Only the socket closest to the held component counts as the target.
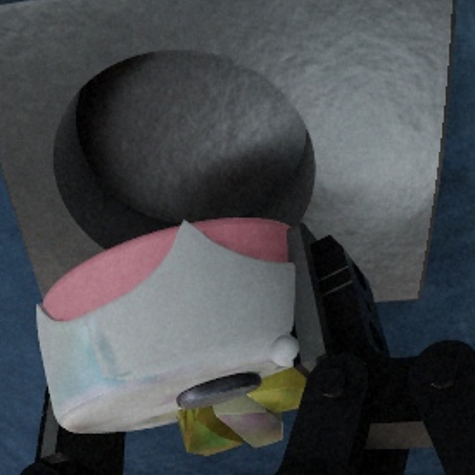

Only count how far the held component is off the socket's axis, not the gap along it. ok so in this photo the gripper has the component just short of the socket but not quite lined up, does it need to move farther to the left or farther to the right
farther to the left
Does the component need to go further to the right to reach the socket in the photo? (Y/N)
N
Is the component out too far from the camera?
Yes
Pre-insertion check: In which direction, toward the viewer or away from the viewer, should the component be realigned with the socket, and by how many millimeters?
Toward the viewer, 15.1 mm
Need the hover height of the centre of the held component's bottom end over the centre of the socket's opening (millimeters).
25.6
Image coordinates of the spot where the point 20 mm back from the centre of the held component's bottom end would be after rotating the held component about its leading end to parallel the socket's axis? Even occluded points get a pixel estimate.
[165, 341]
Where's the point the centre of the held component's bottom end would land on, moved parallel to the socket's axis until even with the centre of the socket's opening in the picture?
[183, 221]
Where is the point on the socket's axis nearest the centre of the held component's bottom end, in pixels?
[172, 233]
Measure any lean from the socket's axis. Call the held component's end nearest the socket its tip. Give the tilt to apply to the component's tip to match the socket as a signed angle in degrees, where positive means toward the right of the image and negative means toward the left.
+23°
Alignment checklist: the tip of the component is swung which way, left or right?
left
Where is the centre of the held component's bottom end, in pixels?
[174, 282]
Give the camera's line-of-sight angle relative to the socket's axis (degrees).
32
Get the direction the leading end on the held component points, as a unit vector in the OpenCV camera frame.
[-0.27, -0.84, 0.47]
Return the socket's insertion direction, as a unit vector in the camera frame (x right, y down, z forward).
[0.08, -0.55, 0.83]
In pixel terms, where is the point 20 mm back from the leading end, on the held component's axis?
[196, 357]
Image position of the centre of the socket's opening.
[182, 176]
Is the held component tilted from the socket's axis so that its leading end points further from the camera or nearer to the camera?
Nearer
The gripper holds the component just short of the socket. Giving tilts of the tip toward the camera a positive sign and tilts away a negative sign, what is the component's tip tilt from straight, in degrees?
+25°
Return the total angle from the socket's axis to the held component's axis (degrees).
34
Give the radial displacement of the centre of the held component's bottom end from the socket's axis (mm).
15.3
